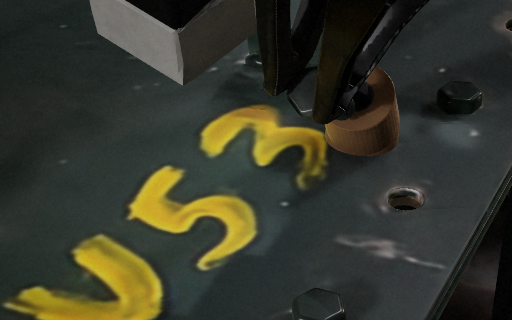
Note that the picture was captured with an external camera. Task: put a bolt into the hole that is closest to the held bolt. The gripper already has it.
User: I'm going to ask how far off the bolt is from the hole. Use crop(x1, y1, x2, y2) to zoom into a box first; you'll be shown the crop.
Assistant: crop(280, 40, 400, 160)
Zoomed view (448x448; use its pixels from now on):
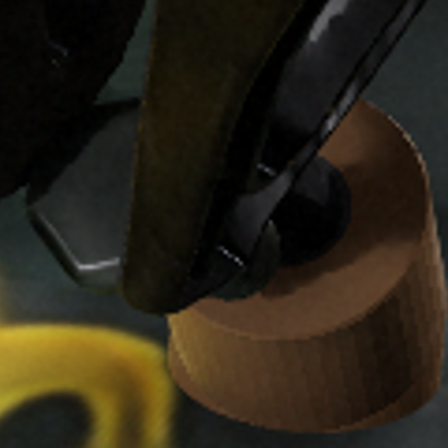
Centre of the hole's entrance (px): [286, 208]
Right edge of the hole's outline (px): [343, 194]
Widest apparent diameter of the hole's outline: 118 px
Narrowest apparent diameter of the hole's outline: 103 px
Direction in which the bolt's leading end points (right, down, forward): [0.36, 0.12, 0.92]
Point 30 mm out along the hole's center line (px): [251, 54]
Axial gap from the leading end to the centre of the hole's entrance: 4.1 mm
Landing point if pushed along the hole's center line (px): [240, 272]
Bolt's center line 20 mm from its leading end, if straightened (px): [210, 153]
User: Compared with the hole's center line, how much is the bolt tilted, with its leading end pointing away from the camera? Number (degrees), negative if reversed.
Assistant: 14
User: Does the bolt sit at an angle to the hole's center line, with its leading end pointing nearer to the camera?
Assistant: No
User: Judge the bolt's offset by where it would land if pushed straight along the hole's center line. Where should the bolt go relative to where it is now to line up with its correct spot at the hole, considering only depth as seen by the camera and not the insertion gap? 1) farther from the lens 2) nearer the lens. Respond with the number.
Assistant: 1
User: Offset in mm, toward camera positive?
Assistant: 5.5 mm
